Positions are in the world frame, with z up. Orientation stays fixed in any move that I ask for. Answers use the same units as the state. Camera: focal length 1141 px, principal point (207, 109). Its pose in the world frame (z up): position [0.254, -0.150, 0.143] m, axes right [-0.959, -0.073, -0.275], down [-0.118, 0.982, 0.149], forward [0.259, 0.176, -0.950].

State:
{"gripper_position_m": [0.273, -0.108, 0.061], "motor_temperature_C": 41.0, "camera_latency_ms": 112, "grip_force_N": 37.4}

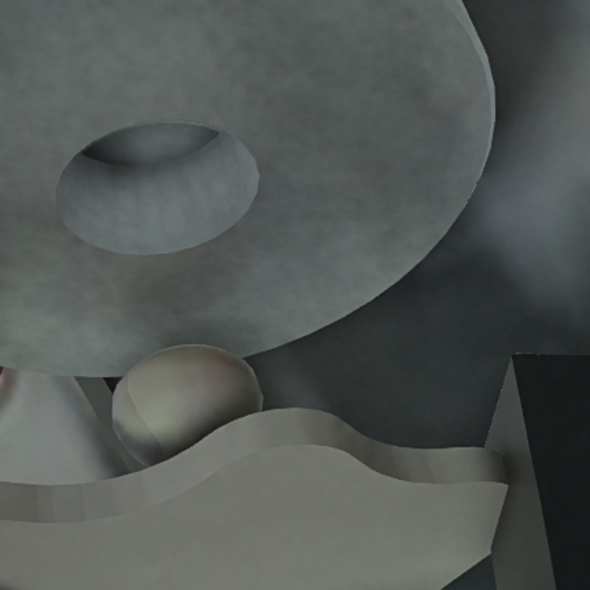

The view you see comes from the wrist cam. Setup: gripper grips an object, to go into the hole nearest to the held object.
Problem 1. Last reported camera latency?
112 ms

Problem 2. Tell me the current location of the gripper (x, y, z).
[0.273, -0.108, 0.061]
